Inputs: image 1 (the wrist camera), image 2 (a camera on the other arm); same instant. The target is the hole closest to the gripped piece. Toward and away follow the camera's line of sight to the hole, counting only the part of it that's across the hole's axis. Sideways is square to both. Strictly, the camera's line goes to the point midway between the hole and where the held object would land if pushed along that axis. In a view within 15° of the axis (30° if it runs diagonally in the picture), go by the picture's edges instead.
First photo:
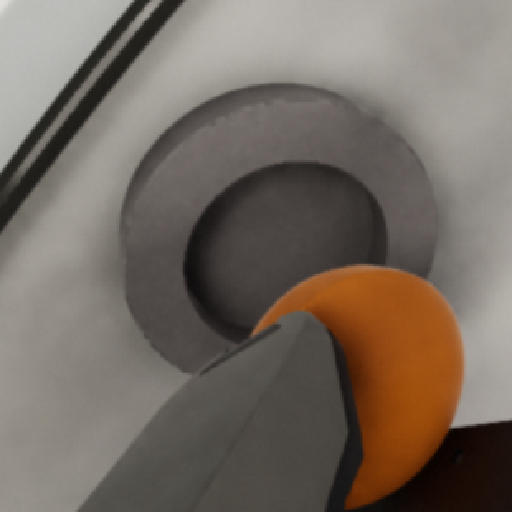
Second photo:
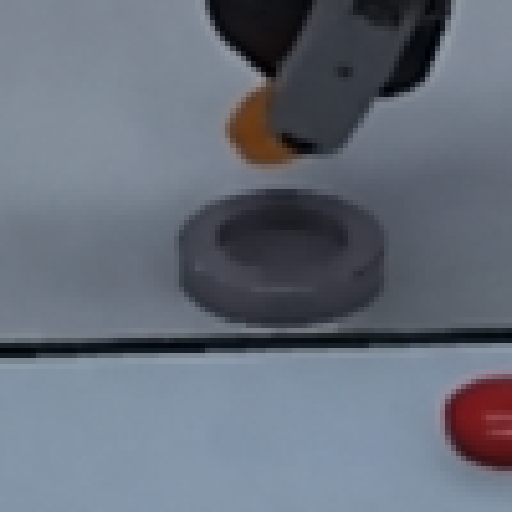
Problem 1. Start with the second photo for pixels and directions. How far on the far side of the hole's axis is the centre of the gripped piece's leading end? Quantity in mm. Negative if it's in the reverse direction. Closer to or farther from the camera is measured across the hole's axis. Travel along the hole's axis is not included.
0
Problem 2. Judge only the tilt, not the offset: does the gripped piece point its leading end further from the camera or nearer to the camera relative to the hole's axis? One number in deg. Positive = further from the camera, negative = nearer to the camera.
1
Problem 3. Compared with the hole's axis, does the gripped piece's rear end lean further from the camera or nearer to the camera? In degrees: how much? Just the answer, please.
1° nearer
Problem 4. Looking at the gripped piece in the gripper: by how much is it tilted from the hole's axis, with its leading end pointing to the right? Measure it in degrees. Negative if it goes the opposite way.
21
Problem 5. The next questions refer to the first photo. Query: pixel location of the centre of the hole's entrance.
(290, 262)
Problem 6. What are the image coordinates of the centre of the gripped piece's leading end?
(338, 379)
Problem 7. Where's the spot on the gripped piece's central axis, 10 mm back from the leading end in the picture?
(388, 407)
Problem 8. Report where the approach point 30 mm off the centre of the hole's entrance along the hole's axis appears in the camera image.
(357, 375)
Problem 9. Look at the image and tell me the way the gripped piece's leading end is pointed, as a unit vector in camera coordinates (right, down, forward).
[-0.46, -0.05, 0.89]
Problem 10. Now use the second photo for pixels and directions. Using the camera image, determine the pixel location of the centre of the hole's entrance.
(282, 237)
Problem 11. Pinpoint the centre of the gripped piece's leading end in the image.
(292, 132)
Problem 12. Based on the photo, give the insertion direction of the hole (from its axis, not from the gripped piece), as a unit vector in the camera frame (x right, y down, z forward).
[0.01, 0.73, 0.68]
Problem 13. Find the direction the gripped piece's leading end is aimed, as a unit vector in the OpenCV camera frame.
[0.36, 0.68, 0.64]
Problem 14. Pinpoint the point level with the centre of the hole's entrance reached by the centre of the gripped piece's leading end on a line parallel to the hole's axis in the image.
(291, 237)
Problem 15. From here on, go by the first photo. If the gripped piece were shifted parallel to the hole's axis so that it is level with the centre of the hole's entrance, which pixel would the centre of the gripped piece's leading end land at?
(279, 272)
